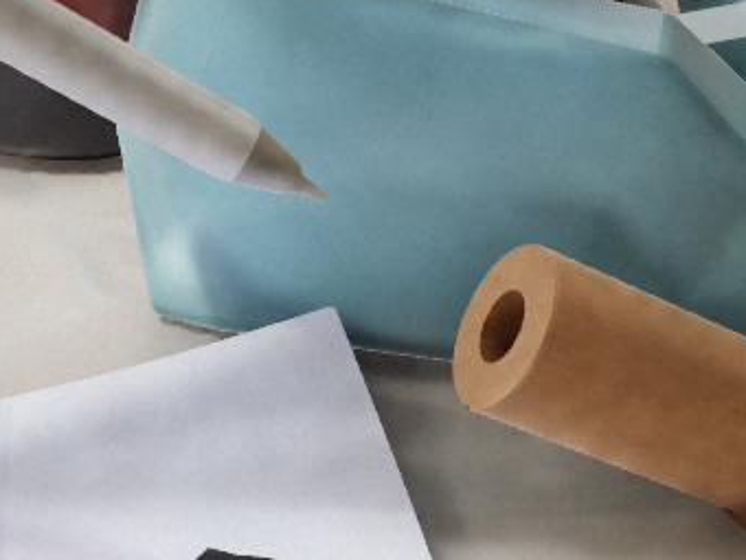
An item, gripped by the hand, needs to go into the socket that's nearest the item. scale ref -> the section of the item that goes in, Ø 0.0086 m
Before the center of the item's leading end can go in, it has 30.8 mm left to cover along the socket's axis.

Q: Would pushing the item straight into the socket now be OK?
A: No. Tilt the item's back end 6° toward the bottom of the picture and 8° nearer to the camera, pivoting on its leading end. Shift the item 6 mm toward the bottom of the picture and 5 mm further from the camera. Then slide it straight in.
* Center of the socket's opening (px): x=501, y=326
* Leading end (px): x=326, y=198
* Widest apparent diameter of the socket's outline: 79 px
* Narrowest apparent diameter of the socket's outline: 37 px
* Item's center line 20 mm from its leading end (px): x=176, y=114
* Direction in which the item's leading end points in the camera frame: [0.85, 0.45, 0.28]
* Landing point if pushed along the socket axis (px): x=537, y=289
